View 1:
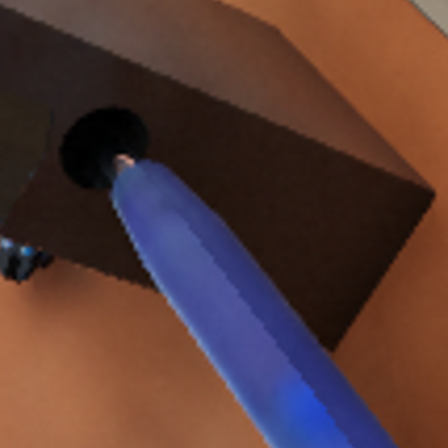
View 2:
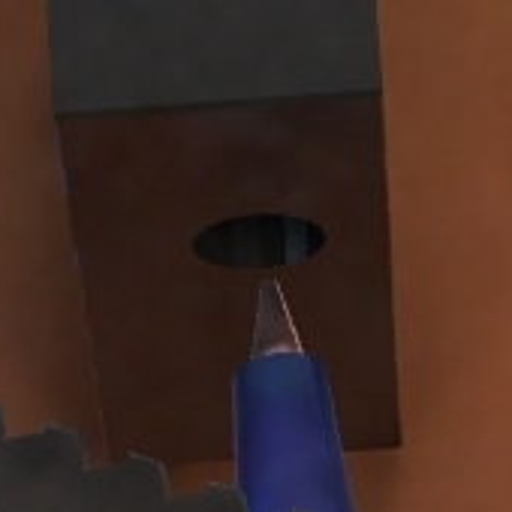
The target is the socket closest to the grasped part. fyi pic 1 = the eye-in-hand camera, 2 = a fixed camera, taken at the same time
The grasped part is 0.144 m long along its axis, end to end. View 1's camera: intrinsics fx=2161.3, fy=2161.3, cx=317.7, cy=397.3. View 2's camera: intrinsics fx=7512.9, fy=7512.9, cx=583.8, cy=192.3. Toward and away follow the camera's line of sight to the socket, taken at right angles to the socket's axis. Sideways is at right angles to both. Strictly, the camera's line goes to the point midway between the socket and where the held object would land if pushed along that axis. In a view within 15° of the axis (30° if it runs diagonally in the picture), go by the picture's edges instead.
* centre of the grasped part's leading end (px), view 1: (118, 159)
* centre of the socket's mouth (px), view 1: (104, 148)
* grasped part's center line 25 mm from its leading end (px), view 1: (201, 261)
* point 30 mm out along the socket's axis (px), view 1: (214, 289)
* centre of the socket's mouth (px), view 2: (258, 241)
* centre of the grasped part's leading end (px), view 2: (268, 282)
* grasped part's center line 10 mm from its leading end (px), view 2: (283, 396)
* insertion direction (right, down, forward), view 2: [-0.08, -0.91, 0.40]
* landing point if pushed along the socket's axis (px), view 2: (265, 241)
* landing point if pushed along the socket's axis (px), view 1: (106, 144)
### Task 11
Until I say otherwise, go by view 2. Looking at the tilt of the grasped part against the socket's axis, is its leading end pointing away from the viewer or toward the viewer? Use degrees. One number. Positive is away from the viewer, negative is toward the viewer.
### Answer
5
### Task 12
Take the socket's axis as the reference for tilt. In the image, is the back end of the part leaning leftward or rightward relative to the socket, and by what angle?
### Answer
Rightward, 3°
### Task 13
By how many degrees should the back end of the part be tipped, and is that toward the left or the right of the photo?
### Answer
3°, toward the left.
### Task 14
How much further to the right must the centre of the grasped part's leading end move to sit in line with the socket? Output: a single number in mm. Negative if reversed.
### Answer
-1
